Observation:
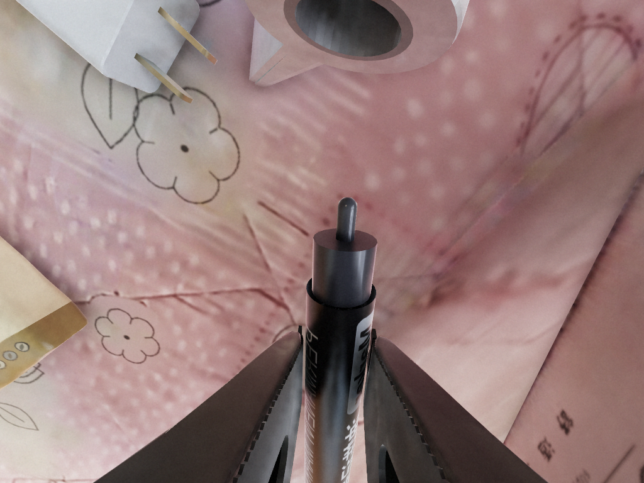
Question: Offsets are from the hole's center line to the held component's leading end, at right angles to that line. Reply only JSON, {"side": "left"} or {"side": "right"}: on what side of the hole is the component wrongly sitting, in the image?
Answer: {"side": "right"}

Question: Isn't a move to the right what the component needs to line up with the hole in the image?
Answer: No

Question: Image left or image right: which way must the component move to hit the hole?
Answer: Image left

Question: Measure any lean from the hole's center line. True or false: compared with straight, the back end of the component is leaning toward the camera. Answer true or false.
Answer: false

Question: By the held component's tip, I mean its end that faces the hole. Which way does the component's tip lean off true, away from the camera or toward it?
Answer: Toward

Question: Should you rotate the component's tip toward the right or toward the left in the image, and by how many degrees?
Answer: Toward the right, 9°

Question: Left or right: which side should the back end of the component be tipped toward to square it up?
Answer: Left

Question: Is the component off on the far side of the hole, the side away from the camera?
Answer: No

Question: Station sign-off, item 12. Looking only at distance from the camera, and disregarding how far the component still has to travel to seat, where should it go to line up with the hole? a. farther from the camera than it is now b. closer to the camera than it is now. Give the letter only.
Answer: a
